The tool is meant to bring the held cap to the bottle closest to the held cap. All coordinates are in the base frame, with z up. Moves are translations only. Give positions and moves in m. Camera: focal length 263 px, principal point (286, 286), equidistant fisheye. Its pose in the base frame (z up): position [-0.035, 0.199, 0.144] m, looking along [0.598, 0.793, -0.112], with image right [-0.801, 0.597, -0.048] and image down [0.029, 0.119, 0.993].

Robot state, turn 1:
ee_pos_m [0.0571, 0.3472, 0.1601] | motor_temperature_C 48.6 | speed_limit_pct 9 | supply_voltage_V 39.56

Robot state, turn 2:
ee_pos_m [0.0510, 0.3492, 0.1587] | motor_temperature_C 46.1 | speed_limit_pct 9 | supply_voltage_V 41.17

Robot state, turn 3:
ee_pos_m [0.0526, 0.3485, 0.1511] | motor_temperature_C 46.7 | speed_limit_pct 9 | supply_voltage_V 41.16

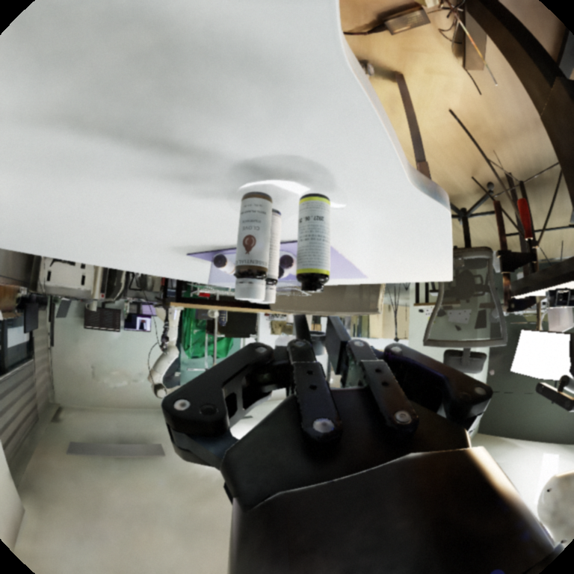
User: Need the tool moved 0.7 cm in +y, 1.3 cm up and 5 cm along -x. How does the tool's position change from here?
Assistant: [-0.0500, 0.0070, 0.0130]
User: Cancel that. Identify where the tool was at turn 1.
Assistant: [0.0571, 0.3472, 0.1601]
